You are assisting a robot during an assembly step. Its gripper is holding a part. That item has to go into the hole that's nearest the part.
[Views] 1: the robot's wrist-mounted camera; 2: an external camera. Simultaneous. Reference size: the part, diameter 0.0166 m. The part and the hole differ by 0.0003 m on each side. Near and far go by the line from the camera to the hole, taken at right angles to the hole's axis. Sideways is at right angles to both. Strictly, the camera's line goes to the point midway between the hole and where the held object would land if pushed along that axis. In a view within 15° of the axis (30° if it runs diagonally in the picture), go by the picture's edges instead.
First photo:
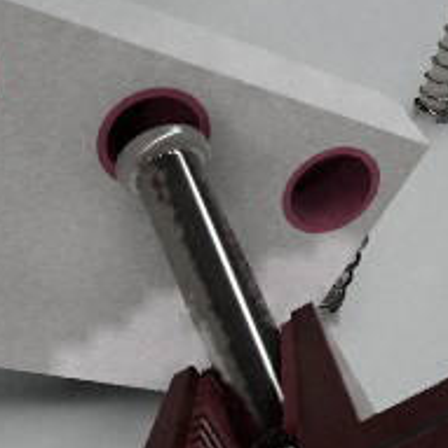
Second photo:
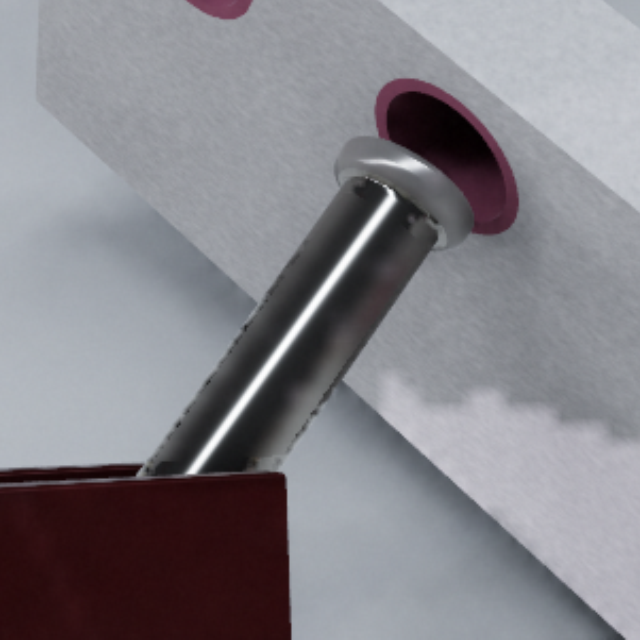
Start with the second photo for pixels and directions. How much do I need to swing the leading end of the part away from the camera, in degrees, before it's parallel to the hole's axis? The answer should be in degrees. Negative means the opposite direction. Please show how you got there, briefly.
If it were straight, the part would be seen about 60° from end-on
It's seen about 69° from end-on
Its tail end leans 69 - 60 = 9° further from the camera, so its leading end points nearer to the camera
Answer: 9

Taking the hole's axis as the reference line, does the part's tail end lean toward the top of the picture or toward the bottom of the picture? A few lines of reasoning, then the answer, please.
Leading end at (411, 181)
30 mm back along its center line: (259, 400)
If it were straight, that would be at (217, 342)
The difference has a component of 72.0 px toward the bottom of the picture
At about 9.67 px/mm, that's 72.0 / 9.67 = 7.4 mm
Its tail end leans asin(7.4 / 30) = 14° that way, so its leading end points toward the top of the picture
Answer: down

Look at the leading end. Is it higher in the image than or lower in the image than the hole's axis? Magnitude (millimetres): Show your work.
Leading end at (411, 181), hole at (445, 157)
Gap along the axis ≈ 5.0 mm
Pushed straight in, it lands at (442, 156)
Its miss has a component of 2.6 px toward the top of the picture
Scale that way ≈ 9.15 px/mm
Offset = 2.6 / 9.15 = 0.3 mm
Answer: 0.3 mm higher
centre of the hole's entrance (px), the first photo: (154, 139)
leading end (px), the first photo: (159, 155)
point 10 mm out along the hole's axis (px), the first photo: (169, 171)
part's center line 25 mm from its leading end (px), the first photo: (211, 271)
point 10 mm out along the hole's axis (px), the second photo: (383, 208)
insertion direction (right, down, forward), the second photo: [0.73, -0.54, 0.41]
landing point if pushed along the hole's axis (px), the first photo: (152, 139)

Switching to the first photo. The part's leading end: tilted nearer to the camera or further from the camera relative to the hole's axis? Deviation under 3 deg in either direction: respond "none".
nearer

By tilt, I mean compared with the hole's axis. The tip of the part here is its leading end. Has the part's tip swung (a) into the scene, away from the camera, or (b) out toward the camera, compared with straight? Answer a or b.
b
